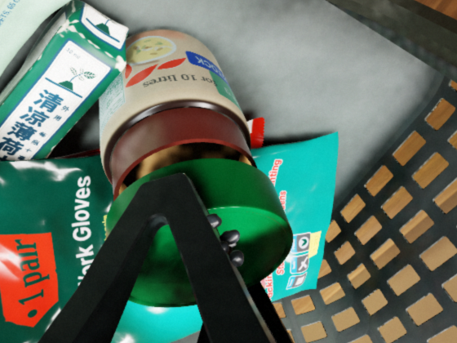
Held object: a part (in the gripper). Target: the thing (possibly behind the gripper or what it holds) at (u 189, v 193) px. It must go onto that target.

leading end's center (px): (195, 219)
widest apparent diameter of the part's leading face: 174 px
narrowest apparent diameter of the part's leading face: 101 px
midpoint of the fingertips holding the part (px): (207, 230)
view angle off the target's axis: 51 degrees
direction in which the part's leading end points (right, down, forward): [-0.25, -0.71, 0.66]
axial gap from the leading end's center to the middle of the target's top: 10.6 mm
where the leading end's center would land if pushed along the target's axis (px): (190, 198)
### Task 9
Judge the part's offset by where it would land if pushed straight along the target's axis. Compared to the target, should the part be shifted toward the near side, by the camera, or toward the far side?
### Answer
Toward the near side, 3.5 mm.
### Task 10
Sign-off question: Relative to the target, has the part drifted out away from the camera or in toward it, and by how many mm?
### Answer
Out away from the camera, 3.5 mm
